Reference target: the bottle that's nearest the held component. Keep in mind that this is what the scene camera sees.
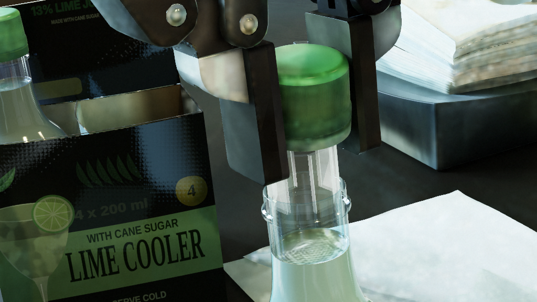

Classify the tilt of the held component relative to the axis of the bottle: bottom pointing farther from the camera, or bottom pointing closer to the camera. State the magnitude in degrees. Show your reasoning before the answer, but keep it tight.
Bottom at [303, 129]
20 mm back along its center line: [301, 61]
If it were straight, that would be at [296, 58]
The difference has a component of 2.4 px closer to the camera
At about 1.08 px/mm, that's 2.4 / 1.08 = 2.2 mm
Its top leans asin(2.2 / 20) = 6° that way, so its bottom points farther from the camera
=> farther, 6°
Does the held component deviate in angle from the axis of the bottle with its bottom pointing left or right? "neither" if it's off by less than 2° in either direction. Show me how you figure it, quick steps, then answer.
Bottom at [303, 129]
20 mm back along its center line: [301, 61]
If it were straight, that would be at [296, 58]
The difference has a component of 5.2 px right
At about 3.83 px/mm, that's 5.2 / 3.83 = 1.4 mm
Its top leans asin(1.4 / 20) = 4° that way, so its bottom points left
=> left
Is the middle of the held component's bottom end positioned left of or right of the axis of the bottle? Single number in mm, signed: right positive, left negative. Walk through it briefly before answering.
Bottom at [303, 129], bottle at [299, 143]
Gap along the axis ≈ 4.1 mm
Pushed straight on, it lands at [304, 144]
Its miss has a component of 5.6 px right
Scale that way ≈ 3.68 px/mm
Offset = 5.6 / 3.68 = 1.5 mm
=> 1.5
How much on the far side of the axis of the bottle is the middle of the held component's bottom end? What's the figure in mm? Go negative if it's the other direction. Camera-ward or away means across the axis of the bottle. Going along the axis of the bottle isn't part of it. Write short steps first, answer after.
Bottom at [303, 129], bottle at [299, 143]
Gap along the axis ≈ 4.1 mm
Pushed straight on, it lands at [304, 144]
Its miss has a component of 1.4 px closer to the camera
Scale that way ≈ 1.34 px/mm
Offset = 1.4 / 1.34 = 1.0 mm
=> -1.0
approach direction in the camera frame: [0.11, 0.92, 0.37]
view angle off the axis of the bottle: 69°
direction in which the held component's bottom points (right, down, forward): [0.04, 0.88, 0.47]
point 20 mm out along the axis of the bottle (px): [291, 73]
